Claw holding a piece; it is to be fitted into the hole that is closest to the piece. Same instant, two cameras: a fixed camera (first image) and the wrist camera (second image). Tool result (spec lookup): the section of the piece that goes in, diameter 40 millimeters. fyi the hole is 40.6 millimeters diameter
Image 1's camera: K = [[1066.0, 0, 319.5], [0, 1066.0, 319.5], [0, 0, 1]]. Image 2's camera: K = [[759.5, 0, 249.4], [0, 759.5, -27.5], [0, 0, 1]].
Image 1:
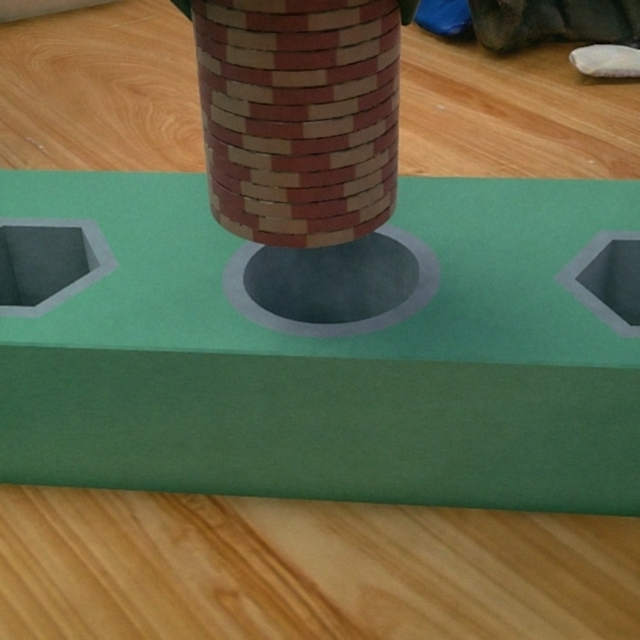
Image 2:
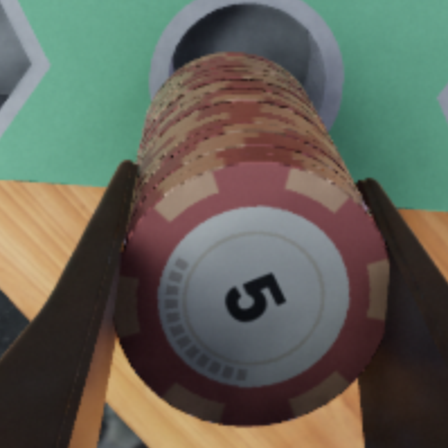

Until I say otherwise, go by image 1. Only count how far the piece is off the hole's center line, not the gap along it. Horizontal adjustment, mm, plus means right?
5.2 mm
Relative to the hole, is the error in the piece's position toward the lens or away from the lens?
Toward the lens
